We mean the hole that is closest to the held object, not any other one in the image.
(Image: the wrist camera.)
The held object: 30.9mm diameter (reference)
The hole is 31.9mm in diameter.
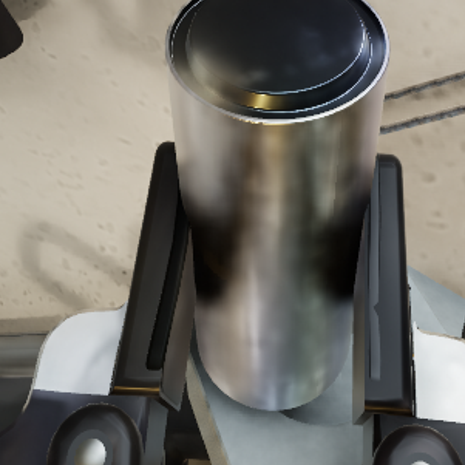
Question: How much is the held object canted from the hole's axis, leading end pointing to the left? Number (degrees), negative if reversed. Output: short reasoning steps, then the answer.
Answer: Leading end at (273, 328)
50 mm back along its center line: (276, 170)
If it were straight, that would be at (275, 167)
The difference has a component of 0.6 px to the right
At about 6.19 px/mm, that's 0.6 / 6.19 = 0.1 mm
Its back end leans asin(0.1 / 50) = 0° that way
So: 0
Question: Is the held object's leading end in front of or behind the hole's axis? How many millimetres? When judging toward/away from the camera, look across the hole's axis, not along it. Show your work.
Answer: Leading end at (273, 328), hole at (319, 341)
Gap along the axis ≈ 5.4 mm
Pushed straight in, it lands at (273, 342)
Its miss has a component of 3.6 px toward the viewer
Scale that way ≈ 4.82 px/mm
Offset = 3.6 / 4.82 = 0.7 mm
So: in front, 0.7 mm
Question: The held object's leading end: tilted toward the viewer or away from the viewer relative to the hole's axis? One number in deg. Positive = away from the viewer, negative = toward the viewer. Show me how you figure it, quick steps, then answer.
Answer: Leading end at (273, 328)
50 mm back along its center line: (276, 170)
If it were straight, that would be at (275, 167)
The difference has a component of 3.0 px toward the viewer
At about 5.0 px/mm, that's 3.0 / 5.0 = 0.6 mm
Its back end leans asin(0.6 / 50) = 1° that way, so its leading end points away from the viewer
So: 1
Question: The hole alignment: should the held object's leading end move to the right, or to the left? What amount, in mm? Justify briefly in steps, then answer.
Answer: Leading end at (273, 328), hole at (319, 341)
Gap along the axis ≈ 5.4 mm
Pushed straight in, it lands at (273, 342)
Its miss has a component of 45.7 px to the left
Scale that way ≈ 4.85 px/mm
Offset = 45.7 / 4.85 = 9.4 mm
So: right, 9.4 mm
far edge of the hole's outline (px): (321, 270)
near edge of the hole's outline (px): (317, 425)
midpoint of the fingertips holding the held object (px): (280, 165)
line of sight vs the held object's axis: 27°
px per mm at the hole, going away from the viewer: 4.8
